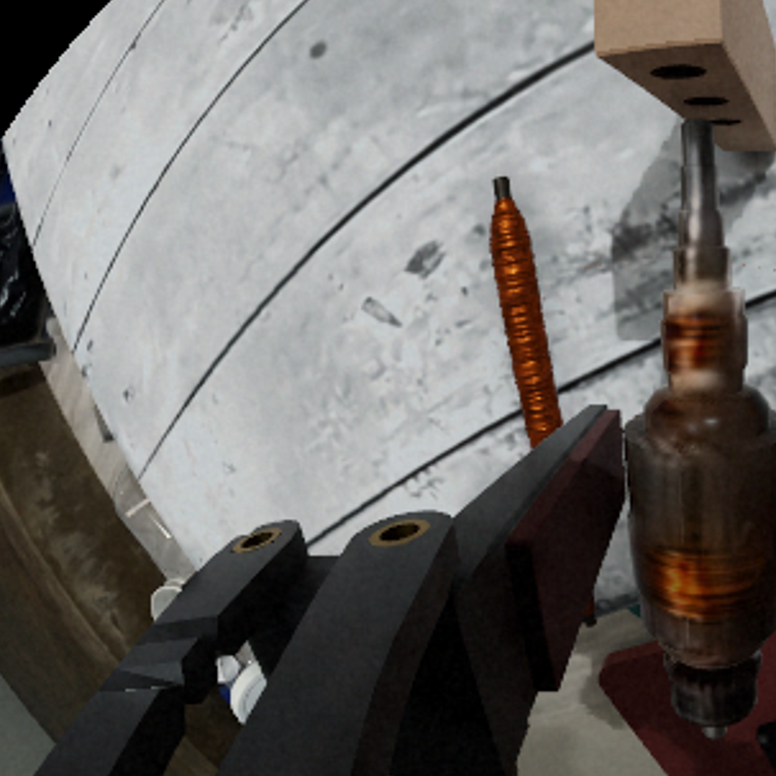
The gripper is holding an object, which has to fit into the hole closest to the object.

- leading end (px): [697, 121]
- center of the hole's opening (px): [706, 101]
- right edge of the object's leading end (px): [713, 120]
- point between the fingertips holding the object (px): [708, 454]
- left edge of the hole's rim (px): [683, 102]
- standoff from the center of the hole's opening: 2.9 mm
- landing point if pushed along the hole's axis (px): [696, 106]
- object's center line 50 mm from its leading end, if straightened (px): [704, 378]
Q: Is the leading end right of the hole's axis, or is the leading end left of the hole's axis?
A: left
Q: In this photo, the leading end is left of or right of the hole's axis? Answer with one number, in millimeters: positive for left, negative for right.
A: 1.6
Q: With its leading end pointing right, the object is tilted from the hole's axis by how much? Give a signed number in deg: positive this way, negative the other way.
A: -0.4
